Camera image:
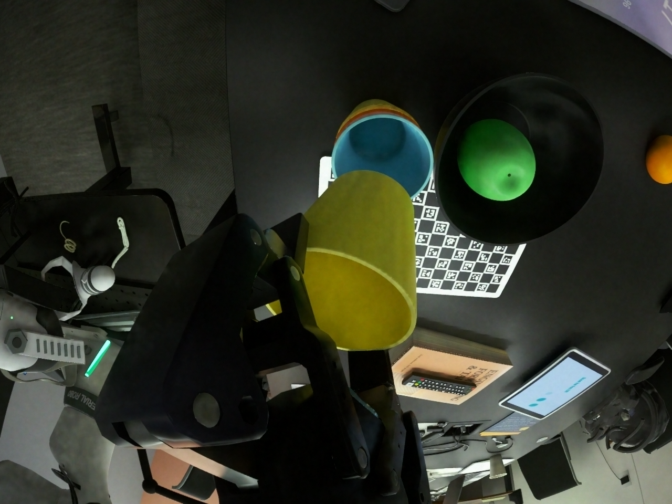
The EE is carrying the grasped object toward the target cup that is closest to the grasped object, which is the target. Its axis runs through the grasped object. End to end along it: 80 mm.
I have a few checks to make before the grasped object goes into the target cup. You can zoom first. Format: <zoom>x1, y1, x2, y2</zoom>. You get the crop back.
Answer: <zoom>260, 70, 550, 360</zoom>
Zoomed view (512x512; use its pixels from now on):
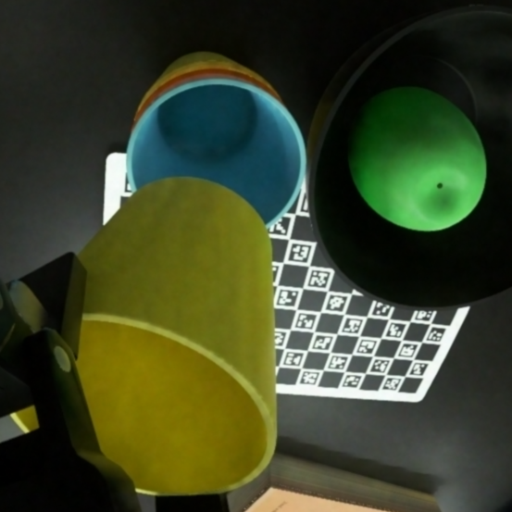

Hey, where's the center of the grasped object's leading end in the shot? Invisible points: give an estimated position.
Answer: [192, 244]

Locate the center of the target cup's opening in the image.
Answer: [217, 166]

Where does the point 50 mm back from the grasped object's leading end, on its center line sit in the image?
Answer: [157, 341]

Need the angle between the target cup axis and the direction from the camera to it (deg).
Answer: 23°

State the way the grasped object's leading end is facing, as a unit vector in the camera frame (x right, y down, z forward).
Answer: [0.29, -0.68, 0.68]

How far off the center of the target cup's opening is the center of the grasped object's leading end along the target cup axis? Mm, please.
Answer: 47.6 mm

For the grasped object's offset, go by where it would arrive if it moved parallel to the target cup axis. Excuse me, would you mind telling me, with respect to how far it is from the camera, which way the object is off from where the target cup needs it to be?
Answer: Too far from the camera

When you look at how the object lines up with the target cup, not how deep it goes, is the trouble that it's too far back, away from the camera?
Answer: Yes

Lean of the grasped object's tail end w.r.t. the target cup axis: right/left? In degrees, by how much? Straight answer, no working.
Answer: Left, 14°

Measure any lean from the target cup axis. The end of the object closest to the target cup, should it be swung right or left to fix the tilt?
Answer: It should be swung left.

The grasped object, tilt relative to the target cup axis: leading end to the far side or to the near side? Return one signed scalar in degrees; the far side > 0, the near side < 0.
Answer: -4

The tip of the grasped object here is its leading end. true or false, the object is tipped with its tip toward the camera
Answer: true
